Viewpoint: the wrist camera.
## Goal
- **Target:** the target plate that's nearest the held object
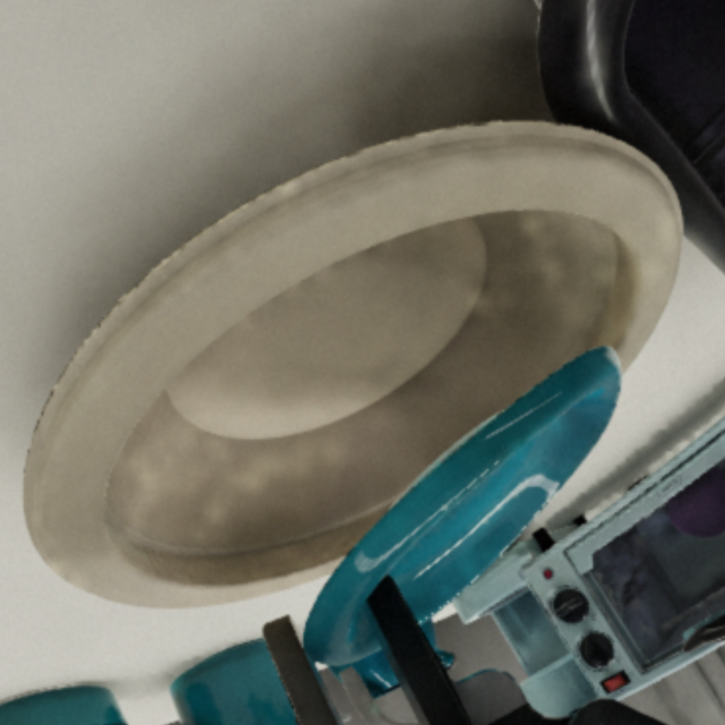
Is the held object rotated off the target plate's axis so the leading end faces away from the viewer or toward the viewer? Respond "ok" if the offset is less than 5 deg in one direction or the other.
ok
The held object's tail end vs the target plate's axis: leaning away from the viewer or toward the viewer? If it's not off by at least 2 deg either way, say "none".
none
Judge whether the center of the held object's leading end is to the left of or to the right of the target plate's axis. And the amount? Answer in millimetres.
Right, 2.8 mm
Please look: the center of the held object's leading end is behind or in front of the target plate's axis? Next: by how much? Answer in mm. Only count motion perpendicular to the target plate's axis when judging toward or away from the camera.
Behind, 12.4 mm
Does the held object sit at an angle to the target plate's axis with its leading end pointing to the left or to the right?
Left
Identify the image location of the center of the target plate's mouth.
(409, 447)
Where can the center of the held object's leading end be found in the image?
(452, 496)
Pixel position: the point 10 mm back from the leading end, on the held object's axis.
(481, 525)
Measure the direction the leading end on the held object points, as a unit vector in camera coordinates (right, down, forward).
[-0.67, -0.64, 0.37]
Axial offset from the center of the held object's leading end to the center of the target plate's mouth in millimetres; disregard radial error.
11.5 mm
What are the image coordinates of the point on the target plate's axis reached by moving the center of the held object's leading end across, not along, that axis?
(434, 489)
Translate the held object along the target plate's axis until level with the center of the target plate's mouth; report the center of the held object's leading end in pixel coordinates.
(429, 457)
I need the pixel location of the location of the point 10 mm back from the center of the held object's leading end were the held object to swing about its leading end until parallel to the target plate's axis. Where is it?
(473, 531)
